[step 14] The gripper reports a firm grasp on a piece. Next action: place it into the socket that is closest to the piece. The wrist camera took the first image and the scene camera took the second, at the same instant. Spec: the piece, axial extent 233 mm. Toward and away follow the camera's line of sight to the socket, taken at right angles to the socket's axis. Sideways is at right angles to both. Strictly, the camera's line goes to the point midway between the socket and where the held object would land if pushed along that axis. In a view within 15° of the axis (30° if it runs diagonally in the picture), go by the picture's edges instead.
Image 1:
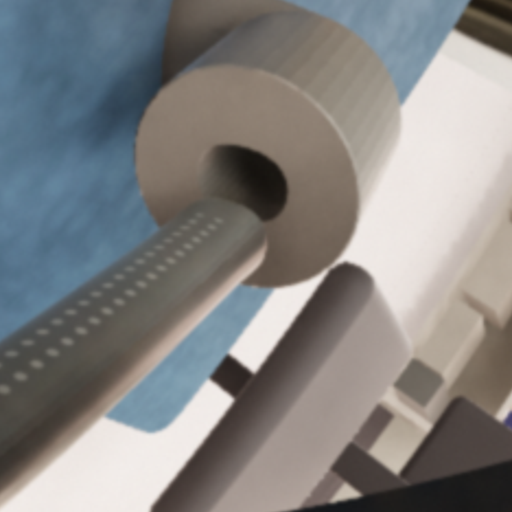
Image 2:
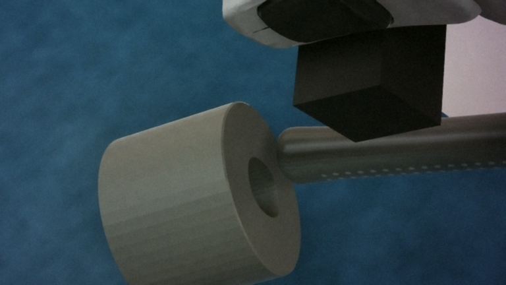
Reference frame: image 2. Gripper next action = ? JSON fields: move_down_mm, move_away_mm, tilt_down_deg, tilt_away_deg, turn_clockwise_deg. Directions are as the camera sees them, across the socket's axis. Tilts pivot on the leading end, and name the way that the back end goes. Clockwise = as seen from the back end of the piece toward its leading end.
{"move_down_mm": 8.0, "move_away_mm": -2.4, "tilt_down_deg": -11, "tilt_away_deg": 6, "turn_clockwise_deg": 0}
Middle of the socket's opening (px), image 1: x=241, y=183
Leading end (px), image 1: x=226, y=232
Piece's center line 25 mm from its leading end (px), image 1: x=188, y=265
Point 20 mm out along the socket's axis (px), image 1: x=210, y=220
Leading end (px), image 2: x=288, y=156
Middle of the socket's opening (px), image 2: x=263, y=187
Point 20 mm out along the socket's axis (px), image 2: x=315, y=172
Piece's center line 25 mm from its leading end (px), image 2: x=353, y=151
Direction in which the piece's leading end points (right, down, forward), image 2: [-0.89, 0.07, 0.45]
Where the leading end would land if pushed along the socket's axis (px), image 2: x=259, y=165
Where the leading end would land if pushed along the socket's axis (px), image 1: x=242, y=212
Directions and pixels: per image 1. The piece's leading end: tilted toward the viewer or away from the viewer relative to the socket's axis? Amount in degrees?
12° away
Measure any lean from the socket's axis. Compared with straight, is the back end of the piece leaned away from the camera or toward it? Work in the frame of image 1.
Toward the camera
